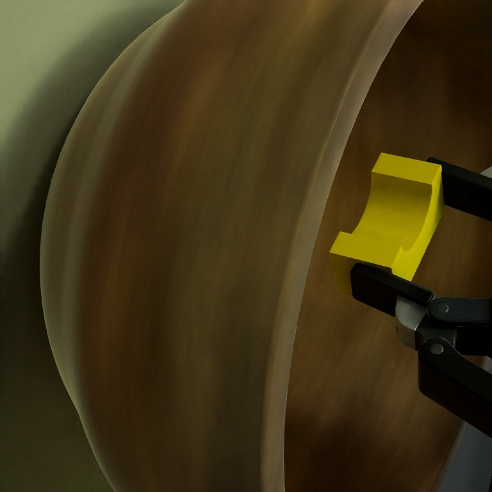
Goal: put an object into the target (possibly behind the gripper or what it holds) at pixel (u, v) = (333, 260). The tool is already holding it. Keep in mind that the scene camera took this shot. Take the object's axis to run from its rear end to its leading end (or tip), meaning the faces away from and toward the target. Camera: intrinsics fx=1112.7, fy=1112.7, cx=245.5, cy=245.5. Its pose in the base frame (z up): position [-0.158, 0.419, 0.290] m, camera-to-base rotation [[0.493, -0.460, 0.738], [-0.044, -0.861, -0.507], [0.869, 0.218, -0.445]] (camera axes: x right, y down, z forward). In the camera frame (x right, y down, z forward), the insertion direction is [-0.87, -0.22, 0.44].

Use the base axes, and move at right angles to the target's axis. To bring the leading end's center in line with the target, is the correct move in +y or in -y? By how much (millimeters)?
15.8 mm -y
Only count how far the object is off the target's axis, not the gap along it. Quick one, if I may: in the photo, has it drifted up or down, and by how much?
Up, 19.9 mm
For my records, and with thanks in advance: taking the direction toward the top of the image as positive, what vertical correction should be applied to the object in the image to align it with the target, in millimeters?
-19.9 mm
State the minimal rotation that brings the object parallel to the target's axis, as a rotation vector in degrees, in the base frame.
[-1, -1, 0]
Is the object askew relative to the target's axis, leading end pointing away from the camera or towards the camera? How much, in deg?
1° towards
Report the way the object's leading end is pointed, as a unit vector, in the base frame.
[-0.02, 0.02, -1.00]
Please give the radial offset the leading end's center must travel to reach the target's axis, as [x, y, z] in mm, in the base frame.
[-12.3, -15.8, 0.0]
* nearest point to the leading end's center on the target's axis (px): (347,264)
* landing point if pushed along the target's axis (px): (344,218)
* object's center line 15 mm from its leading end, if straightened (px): (390,228)
